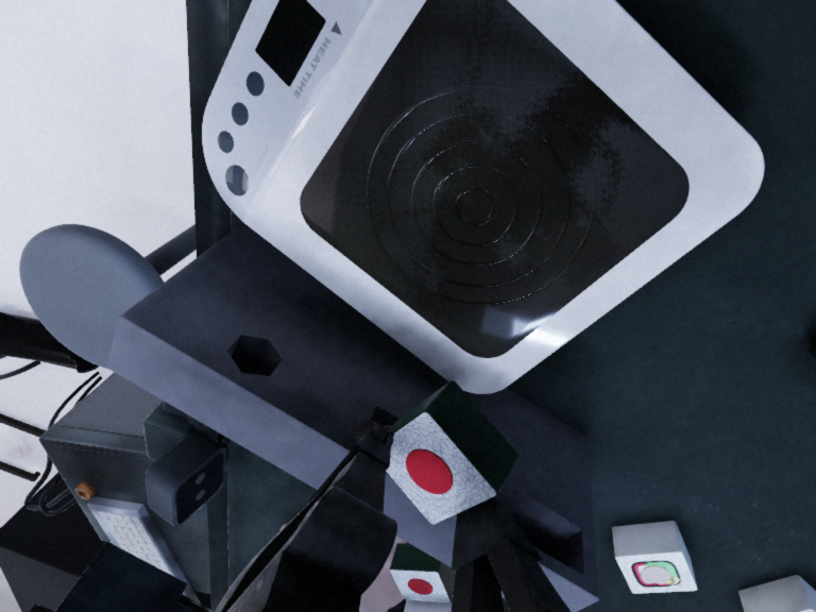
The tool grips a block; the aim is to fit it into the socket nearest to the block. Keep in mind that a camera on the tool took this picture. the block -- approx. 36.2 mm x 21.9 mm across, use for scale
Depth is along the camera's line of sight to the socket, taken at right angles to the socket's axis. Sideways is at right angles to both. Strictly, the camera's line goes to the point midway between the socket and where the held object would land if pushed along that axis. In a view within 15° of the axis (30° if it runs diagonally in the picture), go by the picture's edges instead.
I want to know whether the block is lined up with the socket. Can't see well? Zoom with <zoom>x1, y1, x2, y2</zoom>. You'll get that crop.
<zoom>250, 282, 580, 612</zoom>
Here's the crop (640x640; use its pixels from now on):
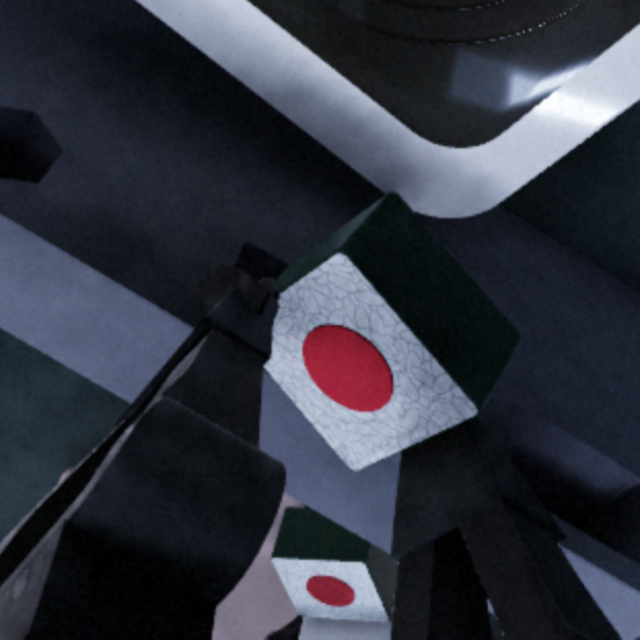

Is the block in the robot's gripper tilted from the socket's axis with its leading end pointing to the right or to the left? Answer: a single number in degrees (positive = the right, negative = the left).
-9

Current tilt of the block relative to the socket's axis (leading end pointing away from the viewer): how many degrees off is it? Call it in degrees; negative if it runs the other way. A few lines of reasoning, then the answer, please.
Leading end at (317, 366)
30 mm back along its center line: (412, 309)
If it were straight, that would be at (398, 284)
The difference has a component of 5.3 px toward the viewer
At about 3.67 px/mm, that's 5.3 / 3.67 = 1.4 mm
Its tail end leans asin(1.4 / 30) = 3° that way, so its leading end points away from the viewer
So: +3

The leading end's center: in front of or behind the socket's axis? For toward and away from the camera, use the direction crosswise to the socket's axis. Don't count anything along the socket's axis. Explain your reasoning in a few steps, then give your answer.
Leading end at (317, 366), socket at (303, 317)
Gap along the axis ≈ 10.7 mm
Pushed straight in, it lands at (292, 392)
Its miss has a component of 59.8 px toward the viewer
Scale that way ≈ 3.56 px/mm
Offset = 59.8 / 3.56 = 16.8 mm
So: in front

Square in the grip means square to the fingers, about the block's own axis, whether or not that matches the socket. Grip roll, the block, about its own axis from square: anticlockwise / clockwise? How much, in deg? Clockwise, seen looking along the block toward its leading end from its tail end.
20° clockwise

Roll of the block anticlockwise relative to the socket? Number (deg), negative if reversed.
-17

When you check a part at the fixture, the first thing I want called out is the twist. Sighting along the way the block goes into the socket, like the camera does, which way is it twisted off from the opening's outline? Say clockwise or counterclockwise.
clockwise

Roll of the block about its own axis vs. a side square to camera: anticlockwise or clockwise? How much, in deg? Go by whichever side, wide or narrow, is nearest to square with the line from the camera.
16° anticlockwise

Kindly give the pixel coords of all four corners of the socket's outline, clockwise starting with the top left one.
(246, 239), (383, 321), (364, 401), (214, 312)

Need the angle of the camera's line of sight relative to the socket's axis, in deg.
44

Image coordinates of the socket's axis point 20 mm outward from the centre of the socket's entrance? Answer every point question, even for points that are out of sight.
(348, 267)
